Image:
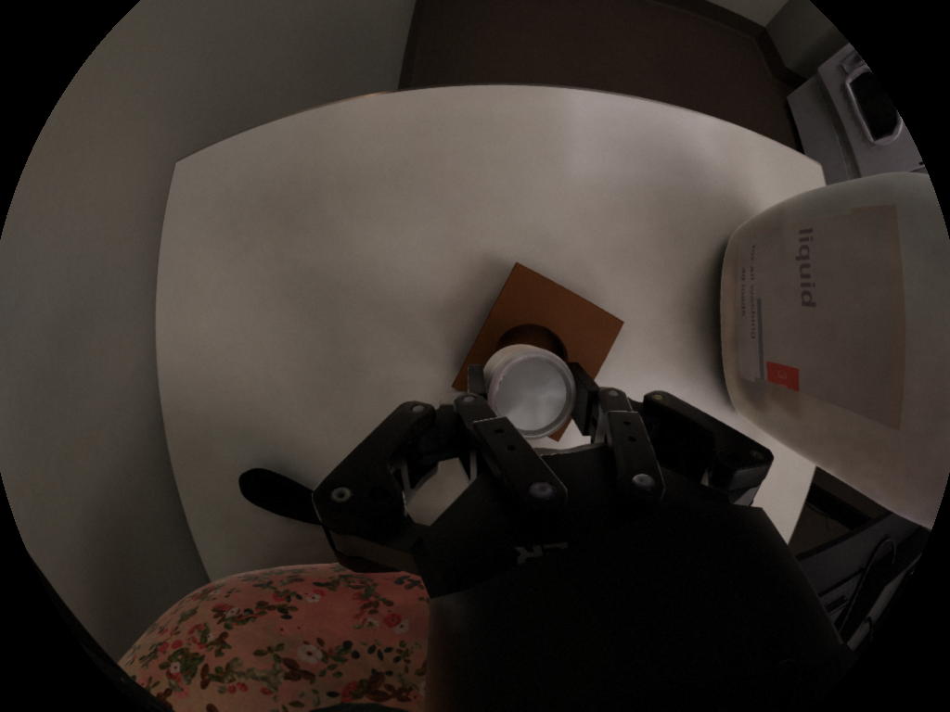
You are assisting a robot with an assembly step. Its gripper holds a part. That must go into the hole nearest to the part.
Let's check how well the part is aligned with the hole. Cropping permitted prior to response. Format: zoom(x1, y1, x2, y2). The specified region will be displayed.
zoom(430, 300, 600, 470)
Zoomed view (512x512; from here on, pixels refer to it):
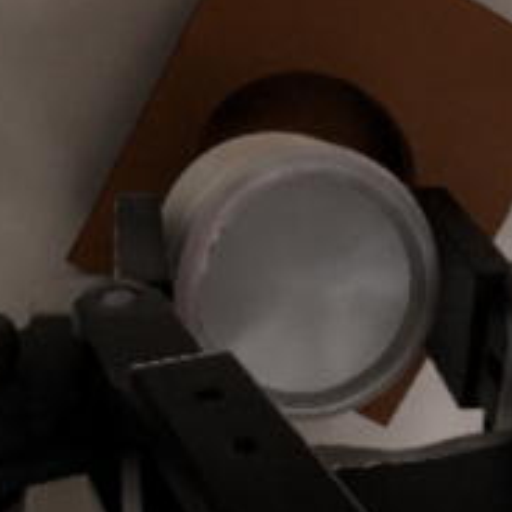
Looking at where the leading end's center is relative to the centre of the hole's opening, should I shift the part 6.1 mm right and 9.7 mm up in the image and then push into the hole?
Not yet. Swing the part's tail end 6° left, pivoting on its leading end. Then make that move, and slide it straight in.
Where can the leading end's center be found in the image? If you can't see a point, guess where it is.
(275, 259)
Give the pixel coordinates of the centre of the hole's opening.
(301, 189)
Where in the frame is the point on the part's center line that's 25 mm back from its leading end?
(300, 292)
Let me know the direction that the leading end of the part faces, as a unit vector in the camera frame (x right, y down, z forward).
[-0.02, -0.11, 0.99]
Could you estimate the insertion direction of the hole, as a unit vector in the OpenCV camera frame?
[0.09, -0.10, 0.99]
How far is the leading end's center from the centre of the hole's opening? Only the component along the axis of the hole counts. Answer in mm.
Unclear from nearly end-on: probably 6 to 27 mm. A look from the side would help.
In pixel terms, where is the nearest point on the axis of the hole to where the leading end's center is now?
(311, 205)
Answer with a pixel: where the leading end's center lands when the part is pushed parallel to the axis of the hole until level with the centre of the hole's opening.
(269, 237)
